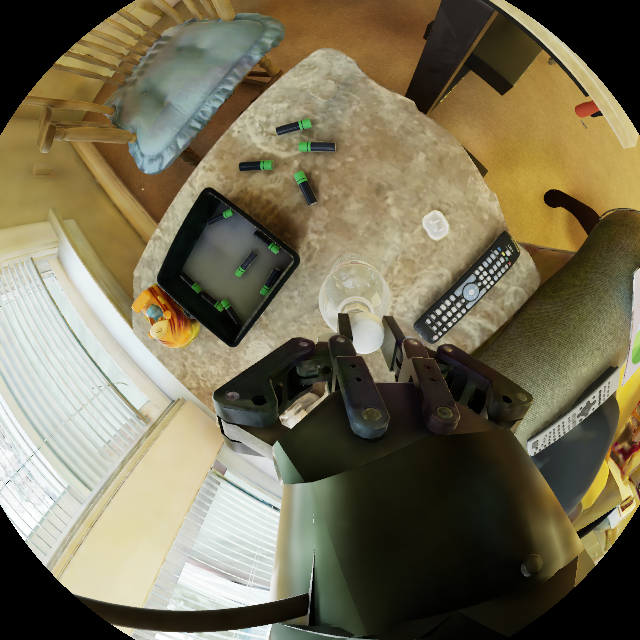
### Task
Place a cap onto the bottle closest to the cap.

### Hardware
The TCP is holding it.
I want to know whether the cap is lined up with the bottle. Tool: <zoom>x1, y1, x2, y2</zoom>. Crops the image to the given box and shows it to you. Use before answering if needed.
<zoom>310, 290, 410, 390</zoom>
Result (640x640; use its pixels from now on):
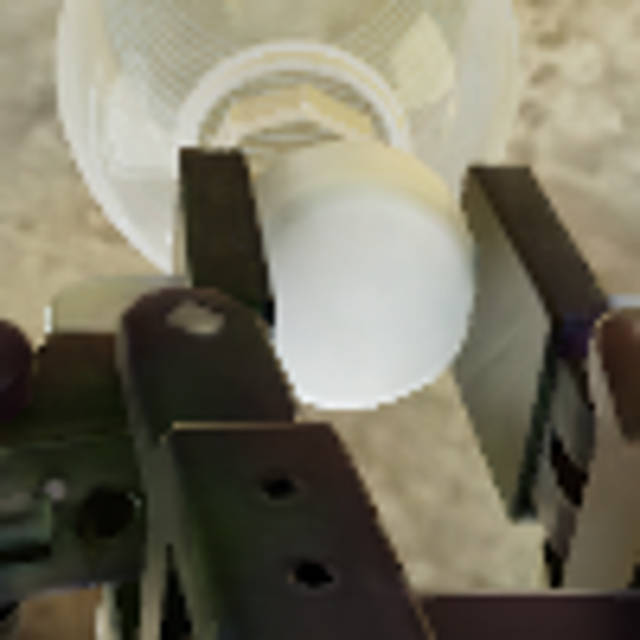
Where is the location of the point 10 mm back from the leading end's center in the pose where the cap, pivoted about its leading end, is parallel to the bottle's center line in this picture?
(347, 293)
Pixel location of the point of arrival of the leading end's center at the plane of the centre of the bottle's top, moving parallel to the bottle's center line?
(341, 238)
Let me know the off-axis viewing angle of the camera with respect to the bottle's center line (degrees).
20°
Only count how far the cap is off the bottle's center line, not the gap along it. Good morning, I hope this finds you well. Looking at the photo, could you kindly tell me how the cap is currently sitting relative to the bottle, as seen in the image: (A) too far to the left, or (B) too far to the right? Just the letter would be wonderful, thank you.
B
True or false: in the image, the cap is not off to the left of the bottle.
True
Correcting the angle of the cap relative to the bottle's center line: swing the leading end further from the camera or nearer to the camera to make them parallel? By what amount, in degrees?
Further, 4°
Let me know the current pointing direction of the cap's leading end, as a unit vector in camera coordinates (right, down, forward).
[0.02, -0.39, 0.92]
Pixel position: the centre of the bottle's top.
(295, 200)
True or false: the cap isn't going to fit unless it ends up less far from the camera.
True
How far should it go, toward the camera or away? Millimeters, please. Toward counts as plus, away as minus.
+5 mm
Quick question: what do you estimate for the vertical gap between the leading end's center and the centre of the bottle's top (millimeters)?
5 mm
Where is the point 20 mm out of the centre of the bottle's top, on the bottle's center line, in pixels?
(298, 270)
